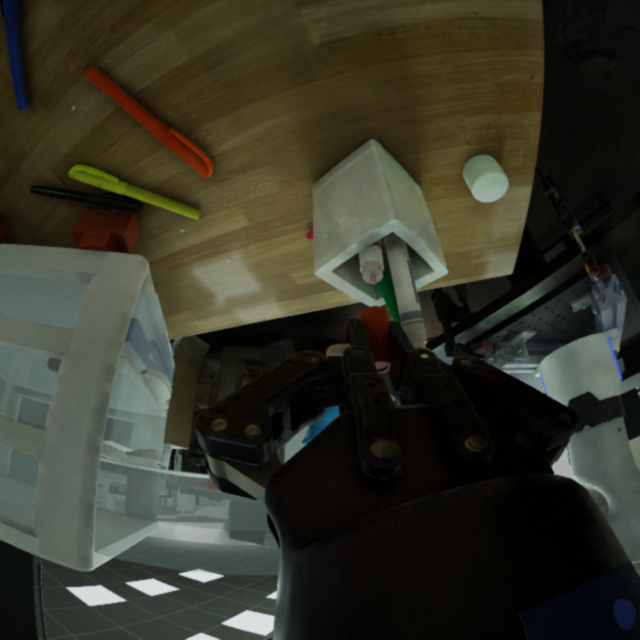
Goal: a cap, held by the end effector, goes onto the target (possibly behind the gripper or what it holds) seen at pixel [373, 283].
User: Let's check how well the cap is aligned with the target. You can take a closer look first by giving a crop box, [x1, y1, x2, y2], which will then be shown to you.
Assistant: [320, 240, 460, 380]
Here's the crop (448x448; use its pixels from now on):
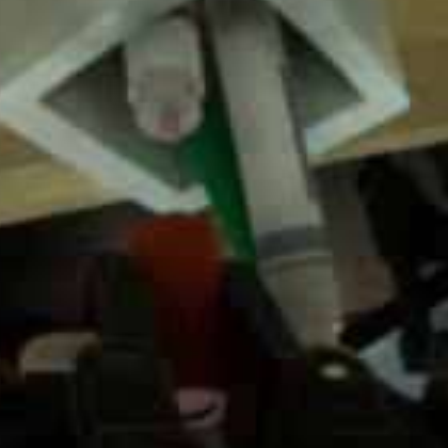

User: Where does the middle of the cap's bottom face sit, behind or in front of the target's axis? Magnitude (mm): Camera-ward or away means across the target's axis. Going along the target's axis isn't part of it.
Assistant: 3.6 mm behind

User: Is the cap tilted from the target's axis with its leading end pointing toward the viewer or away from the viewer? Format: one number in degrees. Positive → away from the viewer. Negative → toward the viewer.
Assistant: 7.3

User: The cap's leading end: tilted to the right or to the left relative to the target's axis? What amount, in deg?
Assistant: 0.5° right

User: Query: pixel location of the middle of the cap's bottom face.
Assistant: (171, 239)

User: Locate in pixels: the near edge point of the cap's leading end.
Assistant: (167, 210)

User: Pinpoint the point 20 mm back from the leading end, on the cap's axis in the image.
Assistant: (181, 338)

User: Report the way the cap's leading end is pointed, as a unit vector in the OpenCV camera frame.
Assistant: [0.02, -0.80, 0.60]

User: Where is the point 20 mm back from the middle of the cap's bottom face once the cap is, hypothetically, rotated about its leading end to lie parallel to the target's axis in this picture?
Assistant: (183, 345)

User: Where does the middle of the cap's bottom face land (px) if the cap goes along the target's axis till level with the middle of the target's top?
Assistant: (160, 151)
